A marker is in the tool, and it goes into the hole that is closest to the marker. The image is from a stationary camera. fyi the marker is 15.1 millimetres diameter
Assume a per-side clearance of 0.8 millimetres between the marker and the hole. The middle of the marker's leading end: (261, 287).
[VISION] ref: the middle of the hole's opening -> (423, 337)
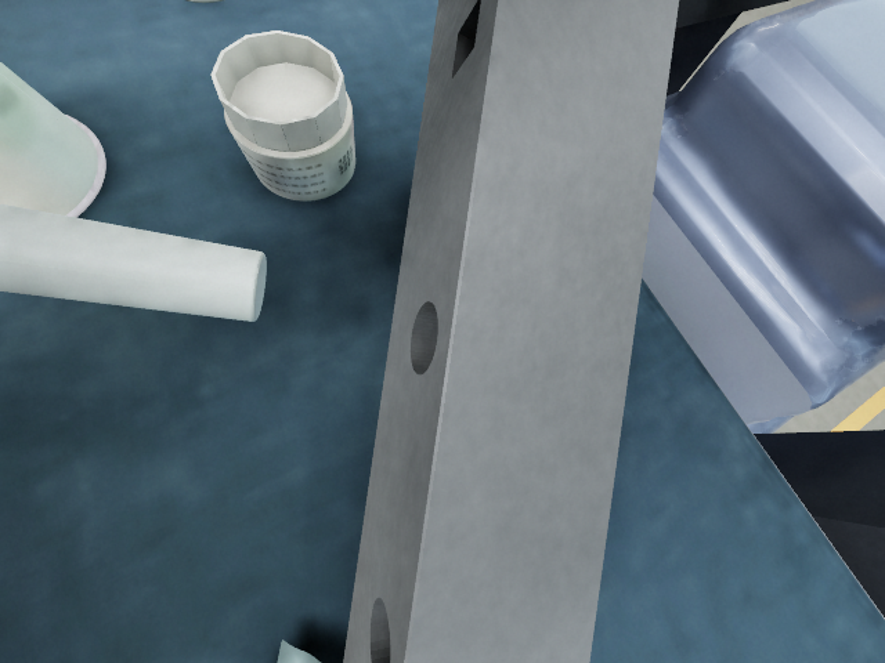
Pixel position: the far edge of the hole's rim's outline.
(411, 335)
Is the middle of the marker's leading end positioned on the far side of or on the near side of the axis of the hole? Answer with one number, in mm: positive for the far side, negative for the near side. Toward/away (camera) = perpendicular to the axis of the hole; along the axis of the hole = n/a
11
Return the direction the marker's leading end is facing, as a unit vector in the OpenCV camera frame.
[0.93, 0.13, 0.35]
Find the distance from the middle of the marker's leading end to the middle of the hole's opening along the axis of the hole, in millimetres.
35
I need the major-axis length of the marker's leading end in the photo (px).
70
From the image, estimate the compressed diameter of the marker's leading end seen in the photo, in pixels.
9
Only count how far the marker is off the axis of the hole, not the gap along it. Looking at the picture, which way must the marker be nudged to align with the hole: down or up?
Down
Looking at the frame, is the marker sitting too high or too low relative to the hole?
Too high
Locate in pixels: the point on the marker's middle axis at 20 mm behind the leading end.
(148, 270)
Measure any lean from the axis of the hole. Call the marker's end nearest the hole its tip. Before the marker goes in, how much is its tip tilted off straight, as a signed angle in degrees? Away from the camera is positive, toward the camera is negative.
-3°
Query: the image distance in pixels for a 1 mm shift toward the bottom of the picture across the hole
4.4
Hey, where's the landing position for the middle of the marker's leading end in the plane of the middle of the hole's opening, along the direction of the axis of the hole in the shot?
(411, 312)
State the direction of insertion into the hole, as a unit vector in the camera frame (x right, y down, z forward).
[0.91, 0.13, 0.40]
